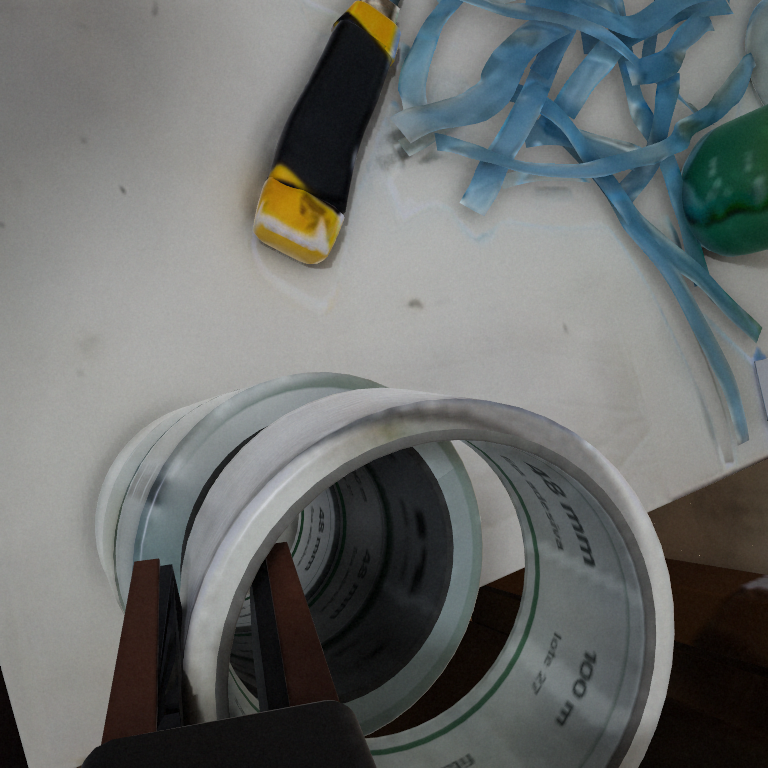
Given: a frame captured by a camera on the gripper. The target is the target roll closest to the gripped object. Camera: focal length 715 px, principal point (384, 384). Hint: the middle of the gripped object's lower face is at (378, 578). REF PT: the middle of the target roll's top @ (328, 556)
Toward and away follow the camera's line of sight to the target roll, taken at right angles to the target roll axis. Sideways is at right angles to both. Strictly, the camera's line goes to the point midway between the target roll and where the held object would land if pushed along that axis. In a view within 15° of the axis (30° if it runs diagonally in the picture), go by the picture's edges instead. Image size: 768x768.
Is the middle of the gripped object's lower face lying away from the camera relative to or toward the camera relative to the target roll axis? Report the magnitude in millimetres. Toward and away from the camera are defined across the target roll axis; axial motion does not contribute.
Toward, 1.3 mm
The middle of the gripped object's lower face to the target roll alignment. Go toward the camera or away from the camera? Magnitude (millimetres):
Away, 1.3 mm
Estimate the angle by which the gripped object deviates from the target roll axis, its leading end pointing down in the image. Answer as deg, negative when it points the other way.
-10
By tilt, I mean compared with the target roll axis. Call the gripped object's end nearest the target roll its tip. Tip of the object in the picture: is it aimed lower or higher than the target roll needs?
higher
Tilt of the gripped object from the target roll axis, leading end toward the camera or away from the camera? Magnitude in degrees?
Away, 6 degrees
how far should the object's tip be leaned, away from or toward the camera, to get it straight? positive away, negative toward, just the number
-6°
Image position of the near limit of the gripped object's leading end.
(199, 508)
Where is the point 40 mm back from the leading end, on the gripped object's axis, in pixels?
(438, 643)
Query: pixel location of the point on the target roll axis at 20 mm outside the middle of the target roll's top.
(357, 566)
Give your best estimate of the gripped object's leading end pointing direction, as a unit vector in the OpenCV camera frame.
[-0.28, -0.04, 0.96]
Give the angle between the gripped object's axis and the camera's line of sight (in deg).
23 degrees
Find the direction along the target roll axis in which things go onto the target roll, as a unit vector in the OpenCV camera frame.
[-0.43, 0.08, 0.90]
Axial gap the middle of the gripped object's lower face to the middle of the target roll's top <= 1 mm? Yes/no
No
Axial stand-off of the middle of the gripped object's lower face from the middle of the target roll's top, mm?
36.1 mm
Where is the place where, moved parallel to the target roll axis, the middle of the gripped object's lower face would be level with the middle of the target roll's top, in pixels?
(323, 557)
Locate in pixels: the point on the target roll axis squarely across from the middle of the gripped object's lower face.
(384, 576)
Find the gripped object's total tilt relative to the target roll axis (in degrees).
12 degrees
